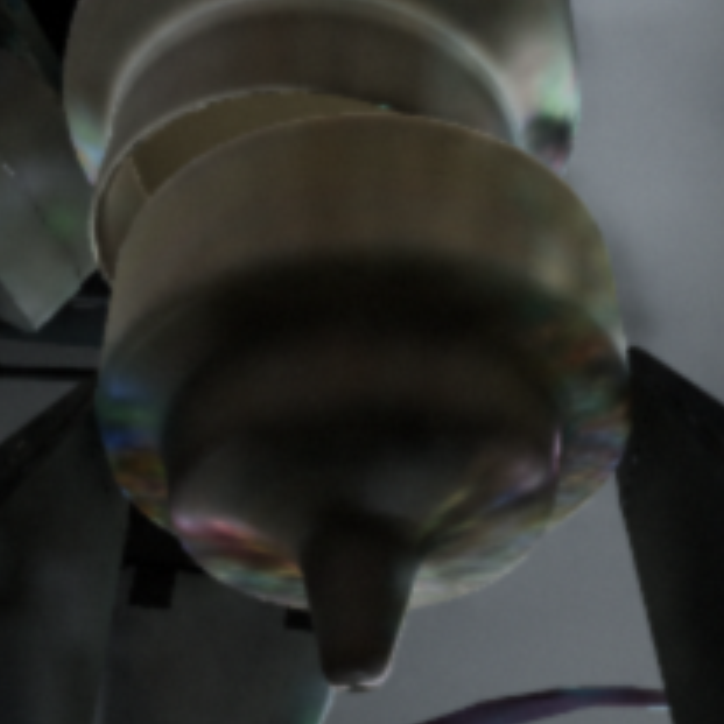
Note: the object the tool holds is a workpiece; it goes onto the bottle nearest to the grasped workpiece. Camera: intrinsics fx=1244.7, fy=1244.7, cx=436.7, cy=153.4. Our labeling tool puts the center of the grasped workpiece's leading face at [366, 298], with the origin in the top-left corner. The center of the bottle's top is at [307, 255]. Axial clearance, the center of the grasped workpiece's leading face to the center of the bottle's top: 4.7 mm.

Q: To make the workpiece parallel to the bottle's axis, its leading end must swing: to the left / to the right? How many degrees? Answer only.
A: Right, 3°
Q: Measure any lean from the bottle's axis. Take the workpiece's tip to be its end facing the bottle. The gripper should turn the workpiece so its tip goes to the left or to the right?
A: So the tip goes to the right.
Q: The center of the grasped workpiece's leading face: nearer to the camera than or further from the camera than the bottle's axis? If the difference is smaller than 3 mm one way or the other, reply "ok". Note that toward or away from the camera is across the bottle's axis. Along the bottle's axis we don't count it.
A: ok
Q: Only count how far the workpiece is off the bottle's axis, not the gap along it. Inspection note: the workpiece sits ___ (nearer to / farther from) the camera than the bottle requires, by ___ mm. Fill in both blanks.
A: Farther from, 1.6 mm
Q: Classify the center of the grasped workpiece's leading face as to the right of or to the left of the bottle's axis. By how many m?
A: Right, 0.0076 m
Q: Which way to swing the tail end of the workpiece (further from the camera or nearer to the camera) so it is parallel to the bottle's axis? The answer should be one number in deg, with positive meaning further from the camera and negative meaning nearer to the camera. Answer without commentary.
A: 0
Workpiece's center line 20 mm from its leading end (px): [367, 436]
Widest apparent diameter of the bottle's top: 435 px
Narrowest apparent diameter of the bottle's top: 304 px
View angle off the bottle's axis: 46°
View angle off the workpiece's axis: 48°
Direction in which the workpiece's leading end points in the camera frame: [-0.05, -0.66, 0.75]
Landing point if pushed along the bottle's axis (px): [368, 269]
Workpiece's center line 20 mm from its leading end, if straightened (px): [357, 434]
